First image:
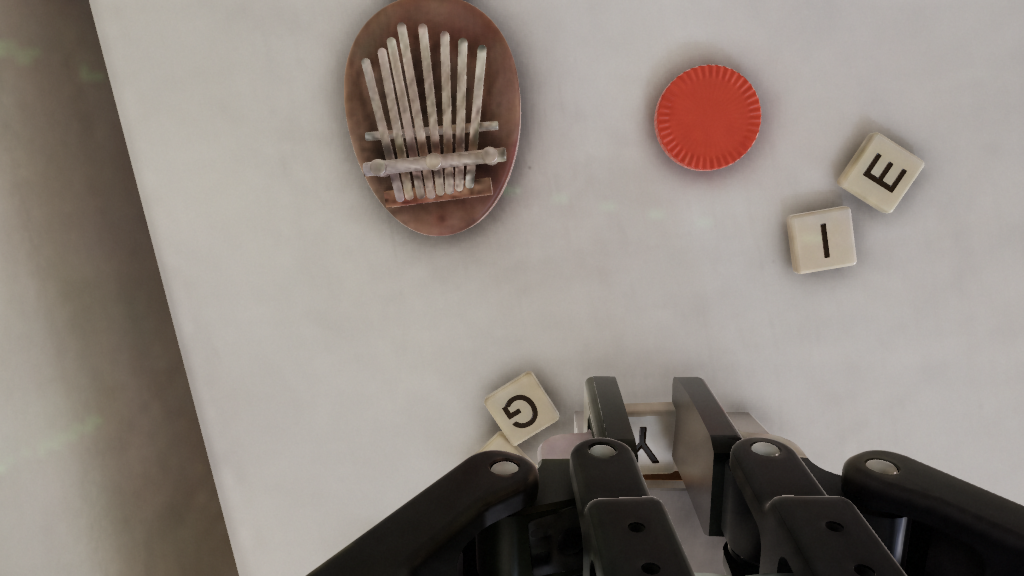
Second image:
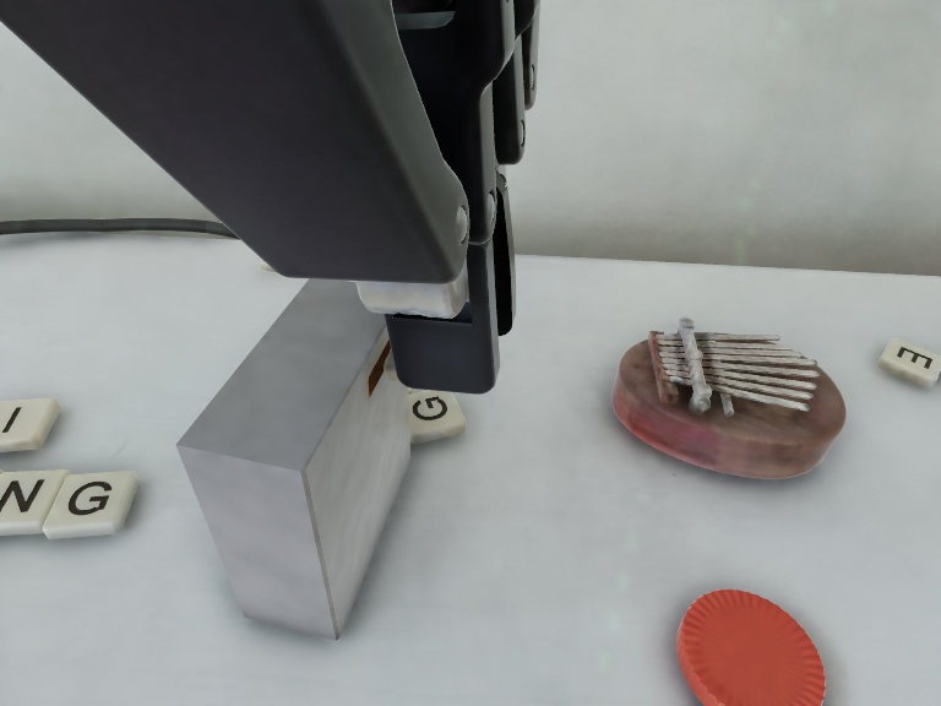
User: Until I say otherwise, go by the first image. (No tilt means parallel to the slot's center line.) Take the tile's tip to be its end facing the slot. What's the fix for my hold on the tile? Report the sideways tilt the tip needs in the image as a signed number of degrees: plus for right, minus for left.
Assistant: 2.8°
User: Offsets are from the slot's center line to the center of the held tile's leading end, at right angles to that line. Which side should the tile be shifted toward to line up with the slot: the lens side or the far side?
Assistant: the far side
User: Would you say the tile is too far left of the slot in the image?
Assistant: Yes
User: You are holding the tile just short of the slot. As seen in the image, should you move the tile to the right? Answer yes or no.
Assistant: Yes
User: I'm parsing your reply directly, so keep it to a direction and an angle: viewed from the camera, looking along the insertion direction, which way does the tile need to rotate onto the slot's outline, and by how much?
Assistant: clockwise 5.1°
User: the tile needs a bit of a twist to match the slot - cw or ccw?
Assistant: cw
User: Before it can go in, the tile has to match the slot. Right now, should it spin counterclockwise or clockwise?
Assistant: clockwise
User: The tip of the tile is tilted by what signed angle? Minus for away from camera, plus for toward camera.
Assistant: -15.5°
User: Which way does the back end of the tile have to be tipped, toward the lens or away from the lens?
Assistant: Away from the lens
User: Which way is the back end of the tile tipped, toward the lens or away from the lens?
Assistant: Toward the lens
